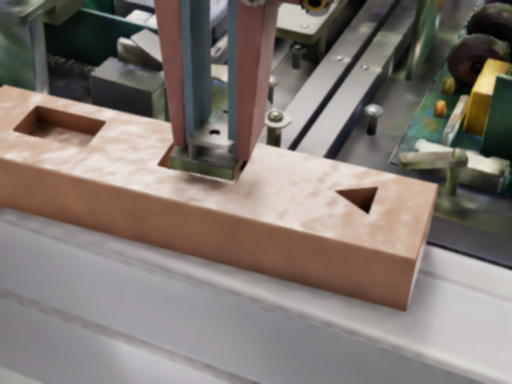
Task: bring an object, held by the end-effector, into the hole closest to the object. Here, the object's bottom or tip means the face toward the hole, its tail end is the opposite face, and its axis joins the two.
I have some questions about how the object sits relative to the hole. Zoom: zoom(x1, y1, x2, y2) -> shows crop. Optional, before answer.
zoom(120, 80, 290, 250)
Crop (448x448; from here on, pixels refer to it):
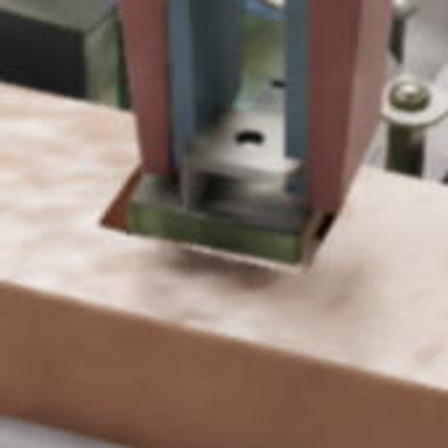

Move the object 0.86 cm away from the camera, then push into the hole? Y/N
No. Twist the object 2.9° clockwise, as seen from its tail end. Then make that move, and guide it straight in.

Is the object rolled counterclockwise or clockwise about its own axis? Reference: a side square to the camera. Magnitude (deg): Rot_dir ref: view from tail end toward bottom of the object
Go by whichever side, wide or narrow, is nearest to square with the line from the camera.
Clockwise, 16.8°

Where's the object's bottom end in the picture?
x=227, y=221

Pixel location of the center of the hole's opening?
x=223, y=211

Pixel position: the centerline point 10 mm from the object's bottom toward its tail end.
x=228, y=158

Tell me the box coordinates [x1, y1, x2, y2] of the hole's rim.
[95, 151, 348, 275]

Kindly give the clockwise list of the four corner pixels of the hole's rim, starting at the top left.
x=148, y=151, x=348, y=197, x=303, y=275, x=95, y=225

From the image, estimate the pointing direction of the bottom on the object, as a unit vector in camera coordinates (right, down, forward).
[-0.05, 0.80, 0.60]

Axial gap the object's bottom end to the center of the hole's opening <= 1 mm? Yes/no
No

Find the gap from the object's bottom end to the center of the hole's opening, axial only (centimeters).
0.46 cm

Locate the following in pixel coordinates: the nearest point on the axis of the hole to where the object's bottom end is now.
x=223, y=183

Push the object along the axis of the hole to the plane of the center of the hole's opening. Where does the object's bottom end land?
x=226, y=250

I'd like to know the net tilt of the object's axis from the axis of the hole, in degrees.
0.6°
